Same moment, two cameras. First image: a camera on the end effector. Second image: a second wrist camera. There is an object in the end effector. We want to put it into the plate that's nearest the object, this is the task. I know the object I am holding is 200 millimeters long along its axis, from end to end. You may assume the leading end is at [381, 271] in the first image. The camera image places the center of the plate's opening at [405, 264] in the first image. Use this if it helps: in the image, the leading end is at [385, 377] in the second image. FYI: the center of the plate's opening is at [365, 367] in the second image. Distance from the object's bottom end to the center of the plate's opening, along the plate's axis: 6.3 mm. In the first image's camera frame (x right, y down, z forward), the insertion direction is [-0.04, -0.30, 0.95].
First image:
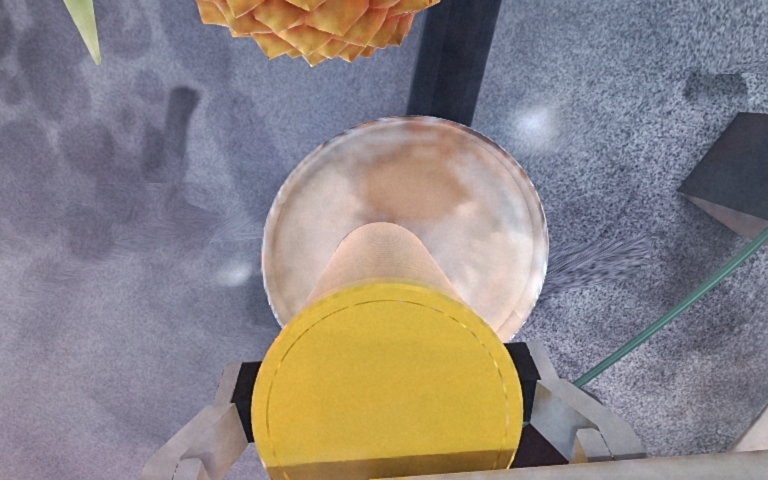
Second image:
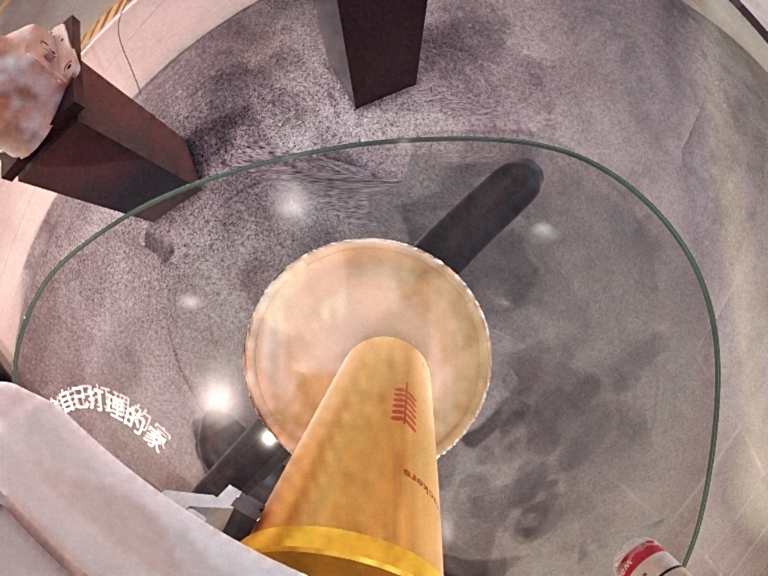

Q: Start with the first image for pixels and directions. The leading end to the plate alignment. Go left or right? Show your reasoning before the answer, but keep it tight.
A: Leading end at [381, 271], plate at [405, 264]
Gap along the axis ≈ 6.3 mm
Pushed straight in, it lands at [381, 268]
Its miss has a component of 24.5 px left
Scale that way ≈ 1.45 px/mm
Offset = 24.5 / 1.45 = 16.9 mm
Final answer: Right
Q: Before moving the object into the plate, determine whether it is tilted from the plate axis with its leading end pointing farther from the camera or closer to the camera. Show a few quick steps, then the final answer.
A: Leading end at [381, 271]
50 mm back along its center line: [382, 288]
If it were straight, that would be at [384, 303]
The difference has a component of 14.6 px closer to the camera
At about 1.59 px/mm, that's 14.6 / 1.59 = 9.2 mm
Its tail end leans asin(9.2 / 50) = 11° that way, so its leading end points farther from the camera
Final answer: Farther
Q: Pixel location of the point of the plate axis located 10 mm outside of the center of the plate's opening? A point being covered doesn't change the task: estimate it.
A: [406, 269]
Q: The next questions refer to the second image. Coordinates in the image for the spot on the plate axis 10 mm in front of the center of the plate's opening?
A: [364, 369]
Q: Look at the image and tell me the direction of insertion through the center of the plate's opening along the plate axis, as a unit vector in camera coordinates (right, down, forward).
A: [0.01, 0.01, 1.00]
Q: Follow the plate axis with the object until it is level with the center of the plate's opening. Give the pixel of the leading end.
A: [385, 375]
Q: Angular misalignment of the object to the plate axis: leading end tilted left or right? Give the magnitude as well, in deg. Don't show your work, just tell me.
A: 4 degrees right
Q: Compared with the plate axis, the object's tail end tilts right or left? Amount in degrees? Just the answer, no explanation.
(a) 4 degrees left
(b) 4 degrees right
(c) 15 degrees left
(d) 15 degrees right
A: a
